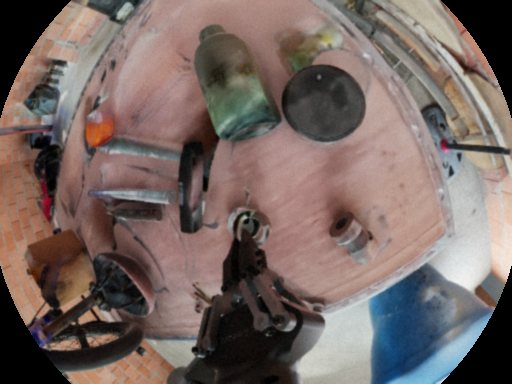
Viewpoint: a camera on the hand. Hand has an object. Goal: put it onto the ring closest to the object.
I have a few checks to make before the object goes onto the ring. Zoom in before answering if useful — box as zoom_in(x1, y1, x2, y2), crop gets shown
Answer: zoom_in(190, 170, 290, 270)
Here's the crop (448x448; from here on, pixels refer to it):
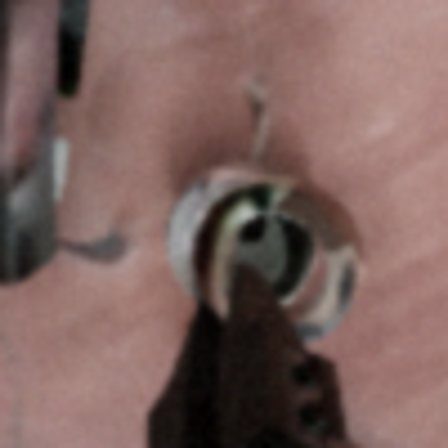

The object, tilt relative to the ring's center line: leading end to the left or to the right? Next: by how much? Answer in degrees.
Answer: Right, 1 degree

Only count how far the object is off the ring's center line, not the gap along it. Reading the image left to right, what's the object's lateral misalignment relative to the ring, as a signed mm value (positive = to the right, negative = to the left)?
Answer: +14.0 mm
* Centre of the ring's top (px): (235, 248)
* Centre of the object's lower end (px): (285, 255)
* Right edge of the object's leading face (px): (366, 263)
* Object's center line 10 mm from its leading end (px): (272, 267)
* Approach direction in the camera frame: [0.25, -0.19, 0.95]
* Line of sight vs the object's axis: 23 degrees
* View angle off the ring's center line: 29 degrees
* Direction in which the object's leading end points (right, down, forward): [0.27, -0.10, 0.96]
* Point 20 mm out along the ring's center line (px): (206, 281)
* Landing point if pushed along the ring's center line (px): (291, 246)
